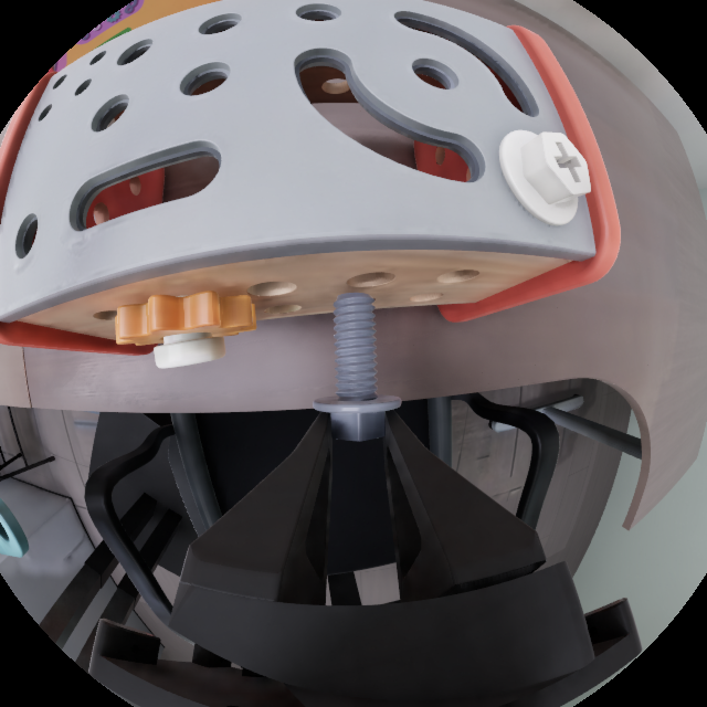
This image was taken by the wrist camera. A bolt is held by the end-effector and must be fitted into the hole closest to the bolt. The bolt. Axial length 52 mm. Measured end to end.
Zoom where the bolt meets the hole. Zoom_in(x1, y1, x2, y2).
zoom_in(210, 230, 440, 460)
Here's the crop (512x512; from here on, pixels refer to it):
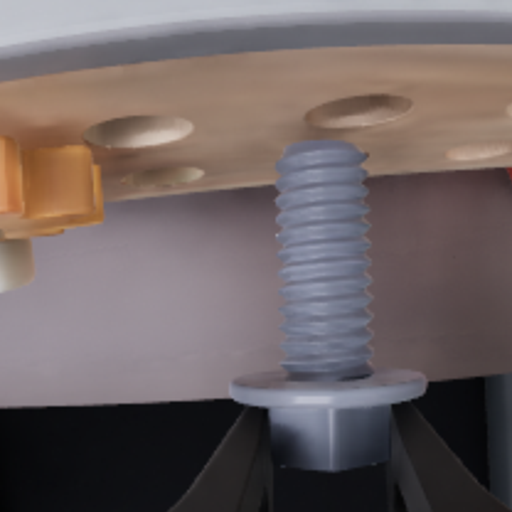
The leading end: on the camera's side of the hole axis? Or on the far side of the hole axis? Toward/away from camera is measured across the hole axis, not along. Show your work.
Leading end at (323, 148), hole at (359, 112)
Gap along the axis ≈ 3.3 mm
Pushed straight in, it lands at (321, 130)
Its miss has a component of 13.6 px away from the camera
Scale that way ≈ 1.65 px/mm
Offset = 13.6 / 1.65 = 8.2 mm
Final answer: Far side
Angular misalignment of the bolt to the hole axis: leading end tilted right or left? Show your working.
Leading end at (323, 148)
50 mm back along its center line: (332, 443)
If it were straight, that would be at (357, 441)
The difference has a component of 25.0 px left
At about 5.92 px/mm, that's 25.0 / 5.92 = 4.2 mm
Its rear end leans asin(4.2 / 50) = 5° that way, so its leading end points right
Final answer: Right
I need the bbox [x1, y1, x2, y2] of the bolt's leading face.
[281, 138, 365, 158]
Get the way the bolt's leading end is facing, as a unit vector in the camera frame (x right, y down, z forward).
[-0.03, -1.00, 0.05]
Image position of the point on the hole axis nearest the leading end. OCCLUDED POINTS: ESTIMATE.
(361, 131)
